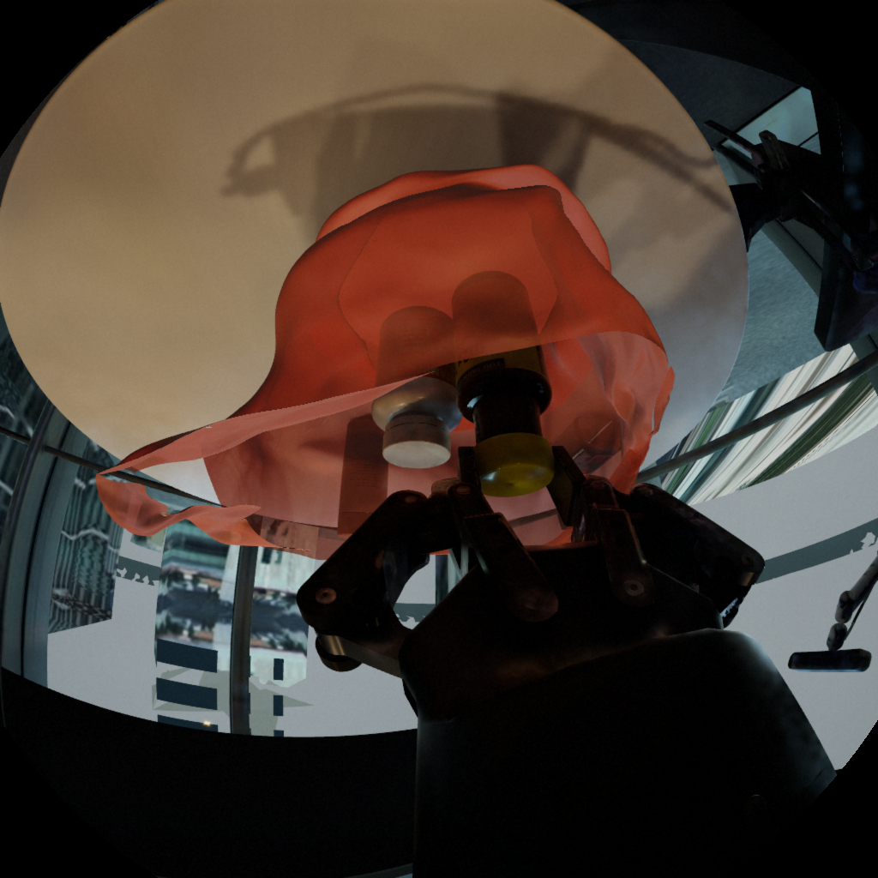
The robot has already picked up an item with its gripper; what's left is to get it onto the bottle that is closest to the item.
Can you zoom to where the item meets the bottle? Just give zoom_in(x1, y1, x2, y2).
zoom_in(440, 390, 560, 510)
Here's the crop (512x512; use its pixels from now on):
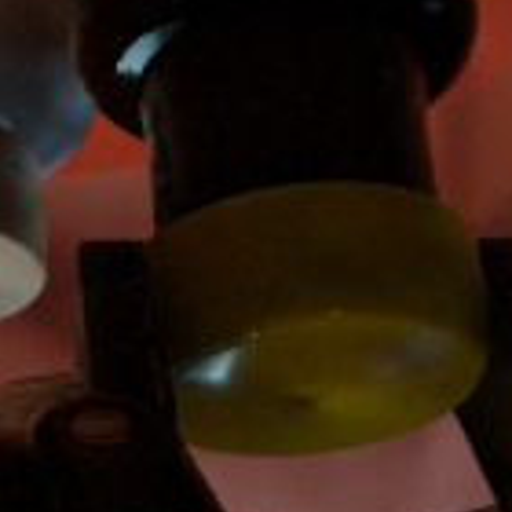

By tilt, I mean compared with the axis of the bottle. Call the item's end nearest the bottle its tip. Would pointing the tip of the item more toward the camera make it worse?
No

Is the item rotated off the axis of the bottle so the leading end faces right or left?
left

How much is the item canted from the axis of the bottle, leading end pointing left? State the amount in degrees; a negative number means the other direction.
2
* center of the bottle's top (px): [300, 242]
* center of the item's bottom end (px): [300, 274]
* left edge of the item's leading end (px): [123, 297]
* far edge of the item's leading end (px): [307, 348]
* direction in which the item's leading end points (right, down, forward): [-0.02, -0.86, 0.51]
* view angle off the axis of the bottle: 65 degrees
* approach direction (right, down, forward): [-0.01, -0.89, 0.45]
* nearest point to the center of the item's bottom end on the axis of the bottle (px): [303, 274]
